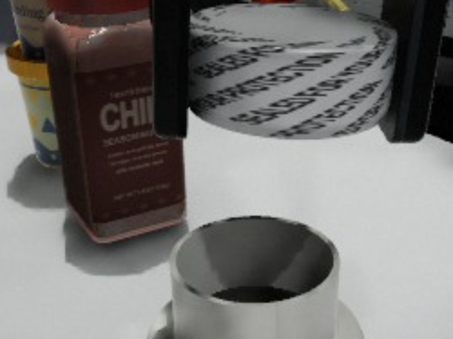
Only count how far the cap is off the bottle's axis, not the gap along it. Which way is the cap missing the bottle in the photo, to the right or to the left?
It's missing it to the right.

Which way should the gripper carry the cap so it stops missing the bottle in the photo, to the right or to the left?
It should carry it to the left.

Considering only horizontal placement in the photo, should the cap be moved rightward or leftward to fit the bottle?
It should be moved leftward.

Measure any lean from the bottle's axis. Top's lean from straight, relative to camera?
3° away from the camera.

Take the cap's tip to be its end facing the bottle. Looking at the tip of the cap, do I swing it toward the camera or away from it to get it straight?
Away

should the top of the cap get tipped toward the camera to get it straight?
yes

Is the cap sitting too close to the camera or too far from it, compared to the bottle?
Too far

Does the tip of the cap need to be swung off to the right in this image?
Yes.

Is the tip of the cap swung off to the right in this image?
No.

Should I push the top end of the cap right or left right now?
Left
